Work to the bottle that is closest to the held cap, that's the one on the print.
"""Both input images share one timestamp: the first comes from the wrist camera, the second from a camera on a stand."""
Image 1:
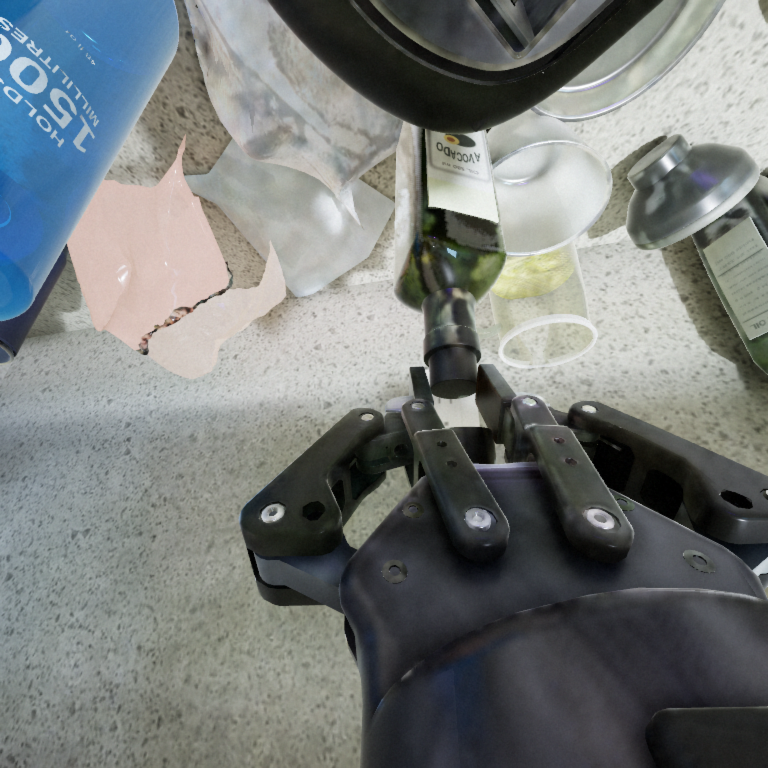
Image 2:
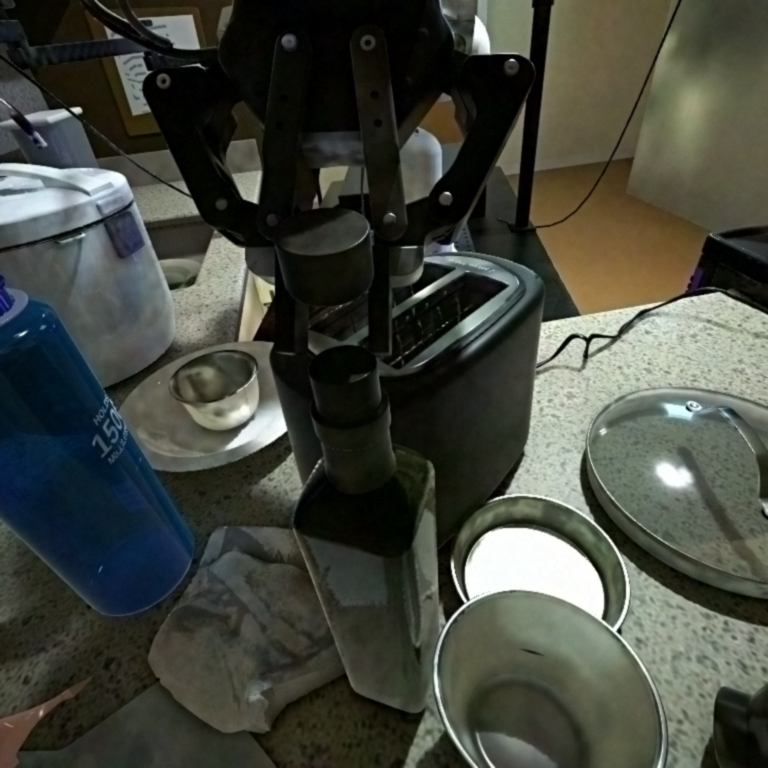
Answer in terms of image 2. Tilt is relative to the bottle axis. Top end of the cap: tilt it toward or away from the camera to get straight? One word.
away
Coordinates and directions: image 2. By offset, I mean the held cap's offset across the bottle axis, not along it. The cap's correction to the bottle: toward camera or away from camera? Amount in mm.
Toward camera, 12.0 mm.
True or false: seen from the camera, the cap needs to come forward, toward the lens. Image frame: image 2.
True
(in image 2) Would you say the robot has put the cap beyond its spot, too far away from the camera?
Yes
